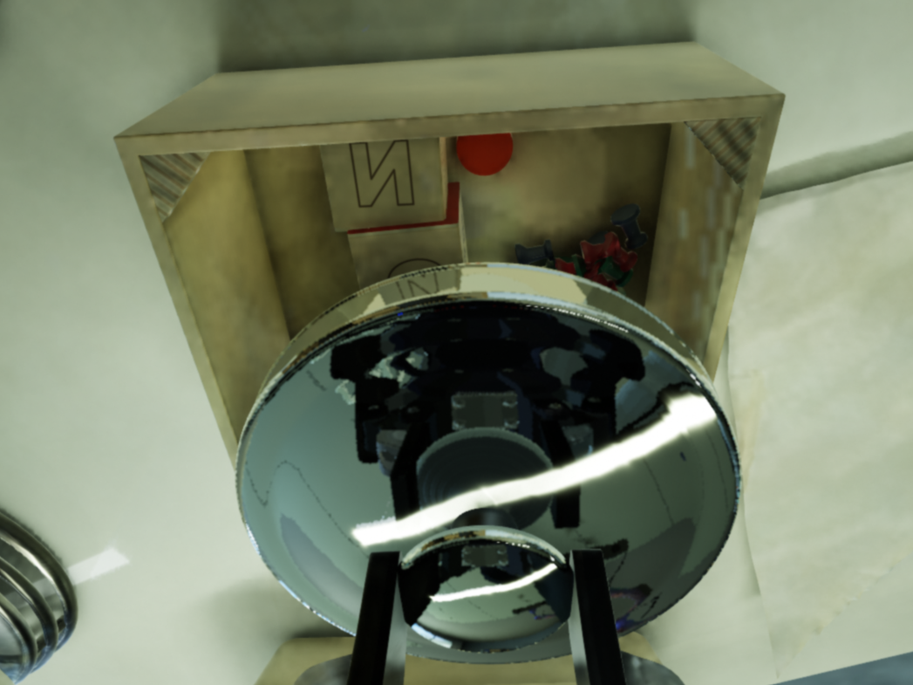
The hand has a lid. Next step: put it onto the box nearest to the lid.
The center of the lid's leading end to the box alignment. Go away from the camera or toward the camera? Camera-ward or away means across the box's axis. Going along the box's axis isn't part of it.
Toward
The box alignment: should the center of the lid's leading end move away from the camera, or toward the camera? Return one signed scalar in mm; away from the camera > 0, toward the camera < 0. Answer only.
-28.5
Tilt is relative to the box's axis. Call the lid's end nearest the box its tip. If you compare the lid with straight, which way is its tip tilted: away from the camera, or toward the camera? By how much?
Away from the camera, 3 degrees
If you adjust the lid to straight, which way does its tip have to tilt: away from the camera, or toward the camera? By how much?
Toward the camera, 3 degrees
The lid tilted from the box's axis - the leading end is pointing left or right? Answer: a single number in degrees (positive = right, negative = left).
1
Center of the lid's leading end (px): x=483, y=480
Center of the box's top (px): x=457, y=389
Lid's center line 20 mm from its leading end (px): x=484, y=534
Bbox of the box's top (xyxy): [102, 92, 788, 560]
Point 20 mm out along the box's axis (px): x=455, y=440
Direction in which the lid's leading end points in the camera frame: [0.04, -0.56, 0.82]
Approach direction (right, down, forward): [0.02, -0.61, 0.79]
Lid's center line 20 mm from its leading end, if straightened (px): x=485, y=537
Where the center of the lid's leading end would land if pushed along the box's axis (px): x=483, y=470
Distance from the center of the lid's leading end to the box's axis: 29.4 mm
